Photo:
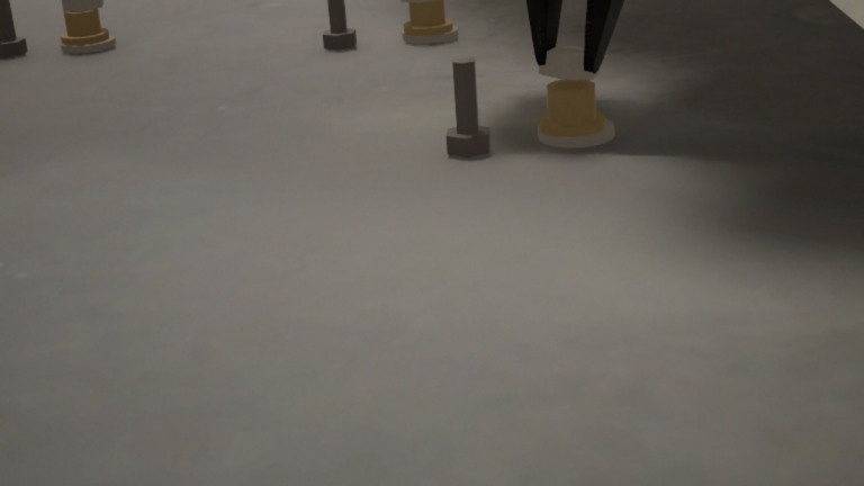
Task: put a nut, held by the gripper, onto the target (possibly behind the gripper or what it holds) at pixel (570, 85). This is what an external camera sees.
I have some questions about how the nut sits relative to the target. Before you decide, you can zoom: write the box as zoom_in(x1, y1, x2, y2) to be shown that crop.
zoom_in(500, 10, 620, 130)
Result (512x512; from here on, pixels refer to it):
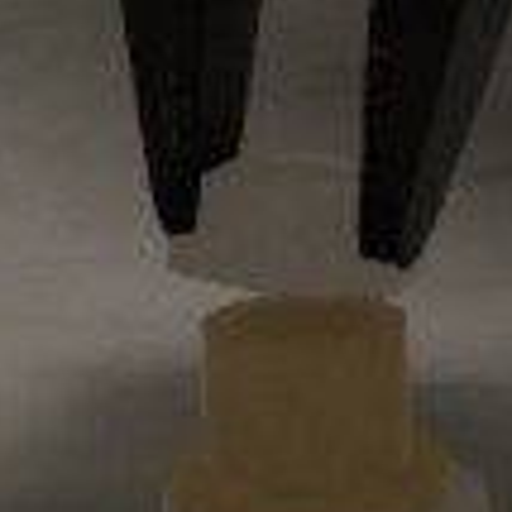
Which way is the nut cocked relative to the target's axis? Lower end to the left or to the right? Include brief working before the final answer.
Lower end at [296, 274]
10 mm back along its center line: [312, 67]
If it were straight, that would be at [290, 71]
The difference has a component of 22.7 px to the right
At about 21.01 px/mm, that's 22.7 / 21.01 = 1.1 mm
Its tail end leans asin(1.1 / 10) = 6° that way, so its lower end points to the left
Answer: Left
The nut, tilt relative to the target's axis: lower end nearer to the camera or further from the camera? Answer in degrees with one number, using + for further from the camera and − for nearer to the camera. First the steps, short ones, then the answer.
If it were straight, the nut would be seen about 75° from end-on
It's seen about 81° from end-on
Its tail end leans 81 - 75 = 6° further from the camera, so its lower end points nearer to the camera
Answer: -6
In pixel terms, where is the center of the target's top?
[303, 319]
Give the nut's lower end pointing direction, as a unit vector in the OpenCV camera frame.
[-0.05, 0.96, 0.29]
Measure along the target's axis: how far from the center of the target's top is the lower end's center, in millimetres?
2.1 mm
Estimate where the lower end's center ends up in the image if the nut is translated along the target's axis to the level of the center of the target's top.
[297, 317]
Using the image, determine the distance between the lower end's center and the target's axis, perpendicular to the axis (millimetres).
0.4
